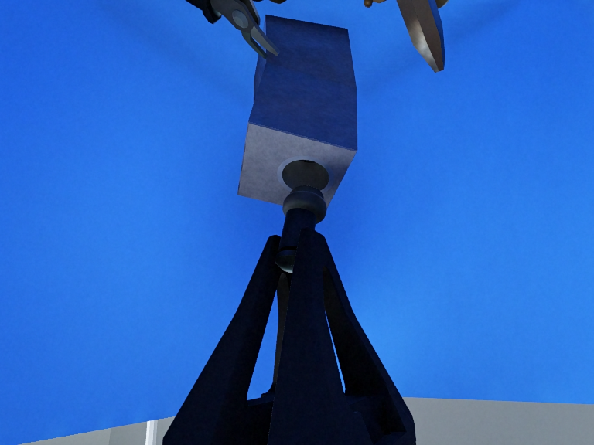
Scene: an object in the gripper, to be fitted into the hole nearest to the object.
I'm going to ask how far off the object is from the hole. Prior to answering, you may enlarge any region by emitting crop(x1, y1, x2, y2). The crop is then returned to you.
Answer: crop(250, 140, 360, 250)
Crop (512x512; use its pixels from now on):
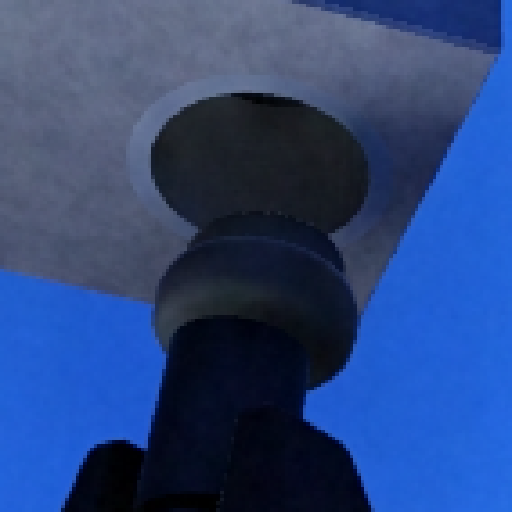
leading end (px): (266, 255)
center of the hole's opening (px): (260, 173)
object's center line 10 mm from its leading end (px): (254, 337)
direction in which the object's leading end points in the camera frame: [0.13, -0.80, 0.59]
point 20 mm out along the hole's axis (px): (241, 333)
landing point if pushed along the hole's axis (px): (273, 190)
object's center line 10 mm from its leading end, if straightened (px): (257, 336)
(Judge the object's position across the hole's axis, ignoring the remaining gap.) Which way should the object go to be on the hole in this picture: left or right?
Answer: left
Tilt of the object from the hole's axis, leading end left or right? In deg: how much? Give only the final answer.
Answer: 1 deg right
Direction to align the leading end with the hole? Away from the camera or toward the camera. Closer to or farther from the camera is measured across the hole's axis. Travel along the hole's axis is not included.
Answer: toward
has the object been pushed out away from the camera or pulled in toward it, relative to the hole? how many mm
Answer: pushed out away from the camera, 2.1 mm
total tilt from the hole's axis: 2 deg
